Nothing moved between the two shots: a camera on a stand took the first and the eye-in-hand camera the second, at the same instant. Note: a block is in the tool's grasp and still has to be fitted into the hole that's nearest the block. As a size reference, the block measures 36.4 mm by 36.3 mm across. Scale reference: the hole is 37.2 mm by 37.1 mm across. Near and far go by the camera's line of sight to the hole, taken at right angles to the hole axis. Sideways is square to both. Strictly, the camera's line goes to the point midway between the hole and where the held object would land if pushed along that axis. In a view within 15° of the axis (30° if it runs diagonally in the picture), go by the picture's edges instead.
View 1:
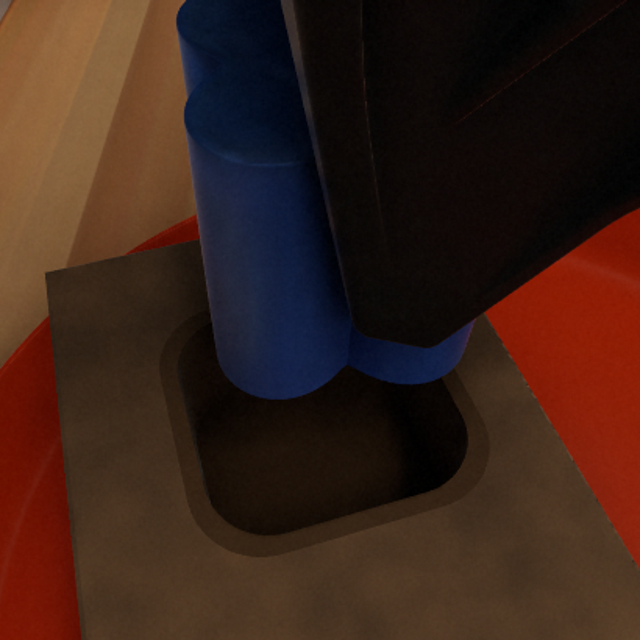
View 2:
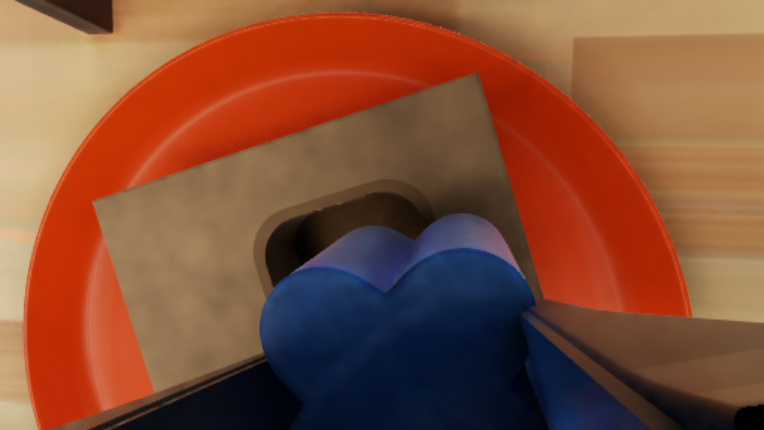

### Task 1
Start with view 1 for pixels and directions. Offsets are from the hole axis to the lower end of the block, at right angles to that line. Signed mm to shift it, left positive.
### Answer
2.1 mm
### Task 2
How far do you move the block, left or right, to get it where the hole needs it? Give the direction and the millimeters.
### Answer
2.1 mm left
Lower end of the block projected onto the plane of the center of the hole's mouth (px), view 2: [424, 299]
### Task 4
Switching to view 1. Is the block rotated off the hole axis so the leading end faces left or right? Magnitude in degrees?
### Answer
Left, 1.7°
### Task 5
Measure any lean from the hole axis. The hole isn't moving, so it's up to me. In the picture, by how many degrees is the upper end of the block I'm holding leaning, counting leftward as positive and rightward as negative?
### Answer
-1.7°
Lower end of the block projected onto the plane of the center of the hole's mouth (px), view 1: [330, 316]
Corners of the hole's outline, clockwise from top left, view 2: [254, 229], [412, 181], [461, 346], [303, 384]
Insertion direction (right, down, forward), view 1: [0.02, 0.62, 0.79]
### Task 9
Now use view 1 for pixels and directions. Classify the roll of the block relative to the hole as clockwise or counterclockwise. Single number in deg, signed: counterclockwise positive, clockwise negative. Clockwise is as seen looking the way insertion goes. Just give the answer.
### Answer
-8.6
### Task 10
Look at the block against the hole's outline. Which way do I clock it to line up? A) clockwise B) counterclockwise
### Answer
B
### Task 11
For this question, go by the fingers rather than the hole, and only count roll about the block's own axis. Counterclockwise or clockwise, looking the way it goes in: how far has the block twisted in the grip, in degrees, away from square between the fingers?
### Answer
clockwise, 5.6 degrees
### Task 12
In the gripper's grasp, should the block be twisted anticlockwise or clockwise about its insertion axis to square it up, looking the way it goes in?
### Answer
Anticlockwise
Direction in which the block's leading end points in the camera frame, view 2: [0.15, -0.11, 0.98]
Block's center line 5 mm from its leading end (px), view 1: [332, 270]
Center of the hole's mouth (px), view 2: [356, 286]
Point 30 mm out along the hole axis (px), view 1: [315, 248]
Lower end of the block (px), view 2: [423, 305]
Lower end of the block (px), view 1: [331, 293]
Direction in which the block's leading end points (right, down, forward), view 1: [-0.01, 0.61, 0.79]
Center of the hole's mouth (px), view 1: [316, 396]
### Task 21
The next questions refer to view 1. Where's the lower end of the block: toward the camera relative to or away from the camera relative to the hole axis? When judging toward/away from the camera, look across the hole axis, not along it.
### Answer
Away
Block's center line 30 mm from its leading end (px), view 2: [408, 365]
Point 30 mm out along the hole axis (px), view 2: [319, 328]
